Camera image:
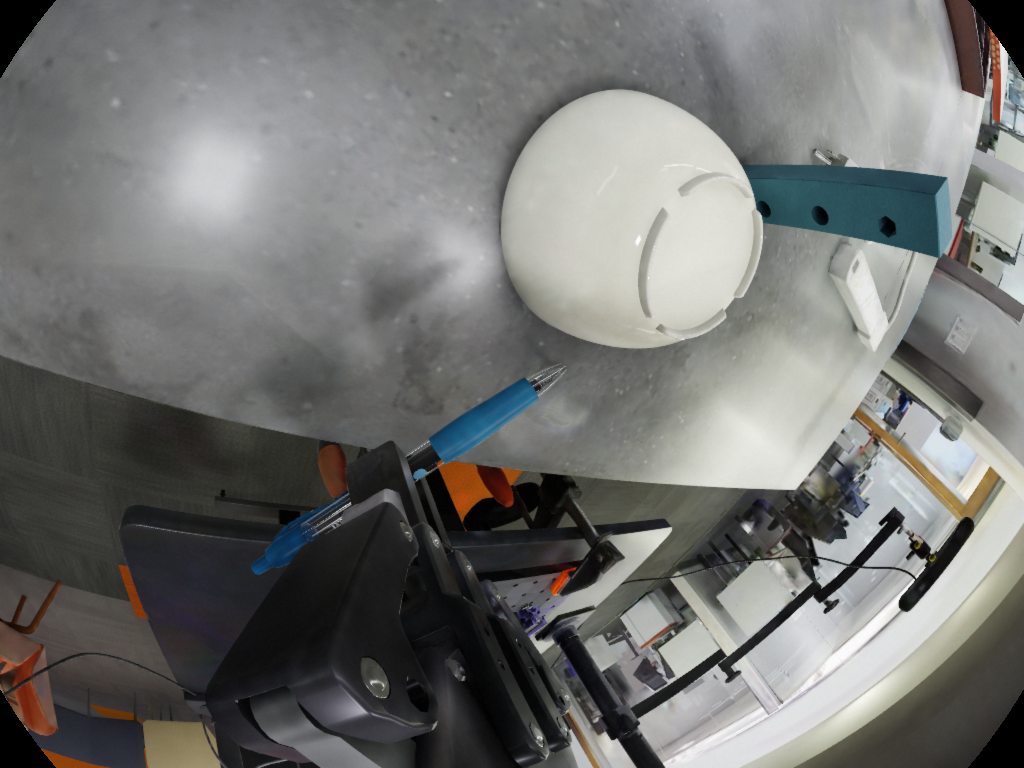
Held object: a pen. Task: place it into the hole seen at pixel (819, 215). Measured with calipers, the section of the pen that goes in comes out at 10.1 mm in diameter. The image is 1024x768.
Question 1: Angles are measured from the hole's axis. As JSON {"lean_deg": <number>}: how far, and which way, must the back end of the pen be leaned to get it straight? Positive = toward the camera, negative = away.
{"lean_deg": -8}

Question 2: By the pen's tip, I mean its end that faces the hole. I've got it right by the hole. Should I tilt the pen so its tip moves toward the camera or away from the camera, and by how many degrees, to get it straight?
Tip toward the camera, 8°

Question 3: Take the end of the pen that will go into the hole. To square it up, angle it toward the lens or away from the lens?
Toward the lens

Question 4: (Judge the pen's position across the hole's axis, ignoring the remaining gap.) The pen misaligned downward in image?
No

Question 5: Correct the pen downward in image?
Yes

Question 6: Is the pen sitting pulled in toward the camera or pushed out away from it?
Pulled in toward the camera, 2.3 mm.
